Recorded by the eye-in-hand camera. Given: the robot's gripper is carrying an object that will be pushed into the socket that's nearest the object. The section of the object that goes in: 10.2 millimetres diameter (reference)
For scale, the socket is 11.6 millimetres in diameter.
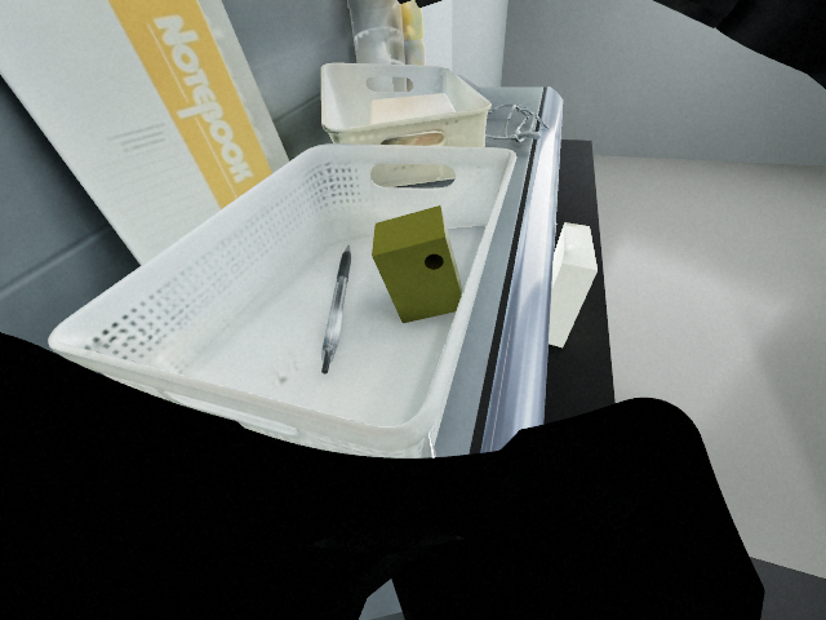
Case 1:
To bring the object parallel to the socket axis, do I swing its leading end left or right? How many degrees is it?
Can't tell exactly from this view: somewhere between 23° left and 7° right. A closer look or another angle would help.

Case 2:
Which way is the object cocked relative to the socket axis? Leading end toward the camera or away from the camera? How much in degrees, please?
Unclear from this view: somewhere between 27° toward and 4° away. I'd look again from closer, or from another side.

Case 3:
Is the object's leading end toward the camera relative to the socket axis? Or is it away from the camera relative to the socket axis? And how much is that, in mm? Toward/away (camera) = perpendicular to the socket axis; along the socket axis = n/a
toward, 6.8 mm

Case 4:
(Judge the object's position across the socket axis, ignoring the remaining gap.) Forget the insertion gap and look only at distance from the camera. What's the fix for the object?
Move it away from the camera.

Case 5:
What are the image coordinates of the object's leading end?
[427, 434]

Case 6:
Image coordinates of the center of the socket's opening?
[434, 261]

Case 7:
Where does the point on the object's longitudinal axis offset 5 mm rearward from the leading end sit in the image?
[428, 447]

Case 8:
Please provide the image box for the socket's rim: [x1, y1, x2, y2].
[424, 253, 443, 269]

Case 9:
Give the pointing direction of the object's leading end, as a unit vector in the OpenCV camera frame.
[-0.02, -0.69, 0.72]

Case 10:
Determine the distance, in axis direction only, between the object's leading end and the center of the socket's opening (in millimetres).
116.0 mm

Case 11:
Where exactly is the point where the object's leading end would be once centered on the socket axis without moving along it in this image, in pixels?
[451, 441]

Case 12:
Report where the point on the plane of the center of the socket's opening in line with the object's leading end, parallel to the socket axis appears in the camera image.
[418, 253]
